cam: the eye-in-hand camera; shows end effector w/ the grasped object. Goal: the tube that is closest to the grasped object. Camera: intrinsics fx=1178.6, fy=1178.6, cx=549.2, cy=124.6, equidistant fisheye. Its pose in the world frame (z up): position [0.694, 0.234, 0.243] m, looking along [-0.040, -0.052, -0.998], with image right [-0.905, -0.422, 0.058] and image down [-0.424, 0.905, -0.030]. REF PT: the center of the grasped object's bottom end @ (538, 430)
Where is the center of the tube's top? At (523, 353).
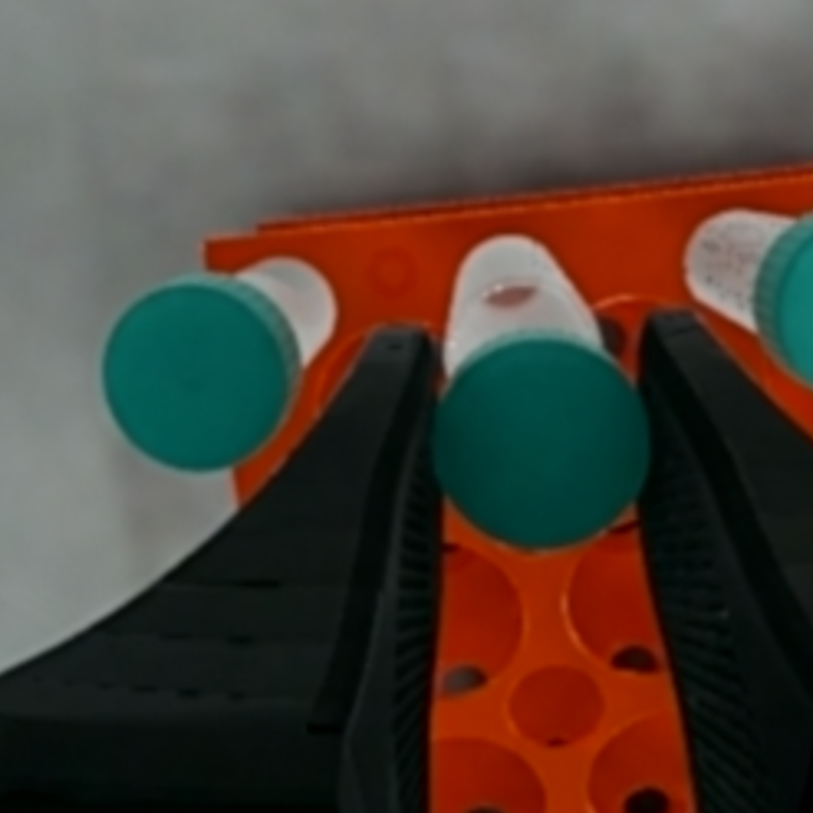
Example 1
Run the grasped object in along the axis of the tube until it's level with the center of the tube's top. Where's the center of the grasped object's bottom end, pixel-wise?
(536, 420)
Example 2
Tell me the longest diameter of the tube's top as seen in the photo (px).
158
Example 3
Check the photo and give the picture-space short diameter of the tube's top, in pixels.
153
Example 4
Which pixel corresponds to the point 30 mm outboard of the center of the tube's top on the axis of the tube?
(536, 412)
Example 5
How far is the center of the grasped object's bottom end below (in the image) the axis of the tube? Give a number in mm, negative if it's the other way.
7.4
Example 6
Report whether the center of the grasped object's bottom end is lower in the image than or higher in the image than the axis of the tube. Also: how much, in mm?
7.4 mm lower
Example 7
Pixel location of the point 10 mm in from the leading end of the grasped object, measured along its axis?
(542, 446)
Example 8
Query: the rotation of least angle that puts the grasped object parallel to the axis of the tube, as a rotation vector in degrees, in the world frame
[-3, -3, 0]
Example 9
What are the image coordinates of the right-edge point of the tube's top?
(602, 352)
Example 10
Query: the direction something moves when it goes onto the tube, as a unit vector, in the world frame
[0.00, 0.00, -1.00]
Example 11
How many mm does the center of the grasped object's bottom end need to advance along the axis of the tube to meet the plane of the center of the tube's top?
Can't tell exactly from nearly end-on: roughly 0 to 10 mm. A look from the side would help.
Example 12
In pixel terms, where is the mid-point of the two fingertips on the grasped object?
(535, 384)
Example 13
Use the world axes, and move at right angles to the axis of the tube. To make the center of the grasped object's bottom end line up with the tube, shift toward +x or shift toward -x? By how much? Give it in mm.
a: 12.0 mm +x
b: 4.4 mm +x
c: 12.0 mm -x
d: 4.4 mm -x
b
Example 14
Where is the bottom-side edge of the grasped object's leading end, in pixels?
(539, 530)
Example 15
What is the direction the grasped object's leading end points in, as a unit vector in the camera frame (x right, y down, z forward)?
[-0.04, 0.10, 0.99]
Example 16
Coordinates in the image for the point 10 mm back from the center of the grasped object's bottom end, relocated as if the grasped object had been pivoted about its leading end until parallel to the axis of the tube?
(544, 453)
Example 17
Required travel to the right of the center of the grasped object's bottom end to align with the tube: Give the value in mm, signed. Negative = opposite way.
-1.4
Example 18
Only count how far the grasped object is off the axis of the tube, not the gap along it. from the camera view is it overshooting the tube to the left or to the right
to the right
